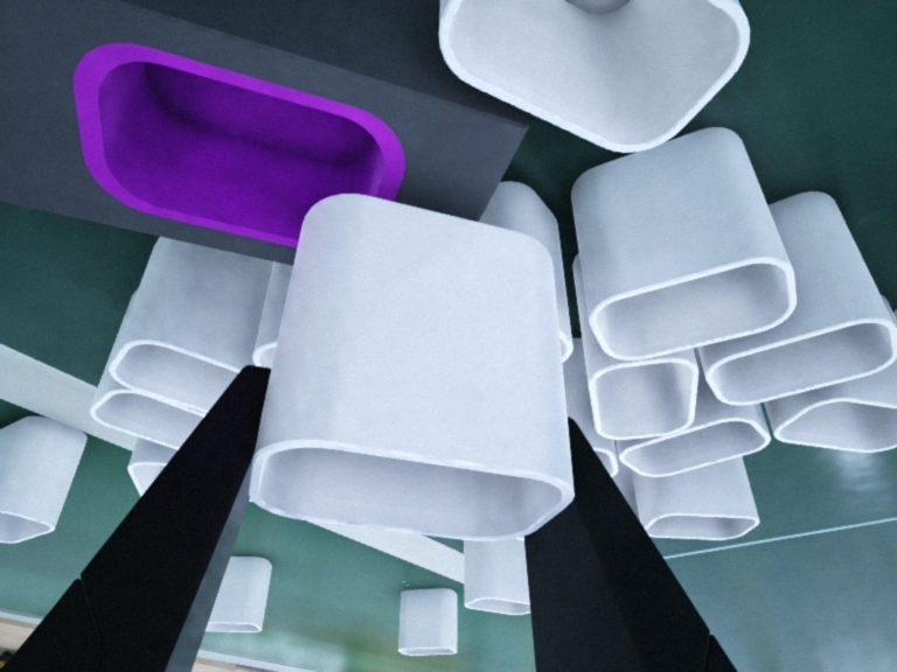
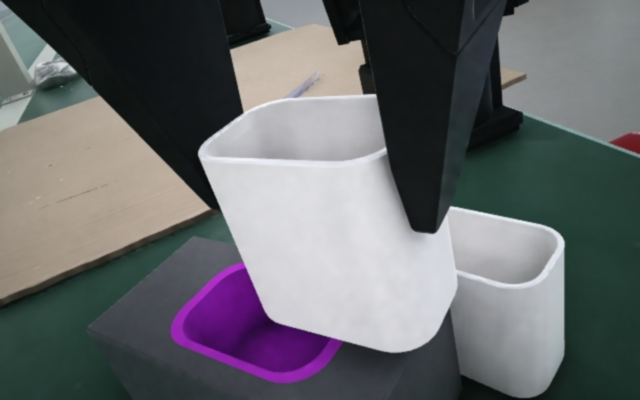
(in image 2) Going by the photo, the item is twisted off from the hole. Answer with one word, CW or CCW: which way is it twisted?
CCW
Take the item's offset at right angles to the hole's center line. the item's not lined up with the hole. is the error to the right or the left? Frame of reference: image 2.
to the right
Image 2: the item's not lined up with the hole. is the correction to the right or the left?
to the left
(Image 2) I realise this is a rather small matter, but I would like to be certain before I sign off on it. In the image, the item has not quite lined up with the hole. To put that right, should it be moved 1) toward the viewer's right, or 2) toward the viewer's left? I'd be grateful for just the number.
2
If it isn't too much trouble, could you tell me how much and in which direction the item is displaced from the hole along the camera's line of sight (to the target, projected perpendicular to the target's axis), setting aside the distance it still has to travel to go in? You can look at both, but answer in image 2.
23 mm toward the camera
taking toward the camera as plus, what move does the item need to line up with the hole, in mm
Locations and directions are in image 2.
-23 mm
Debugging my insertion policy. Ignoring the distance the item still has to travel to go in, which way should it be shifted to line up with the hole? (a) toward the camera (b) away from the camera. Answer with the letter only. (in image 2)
b
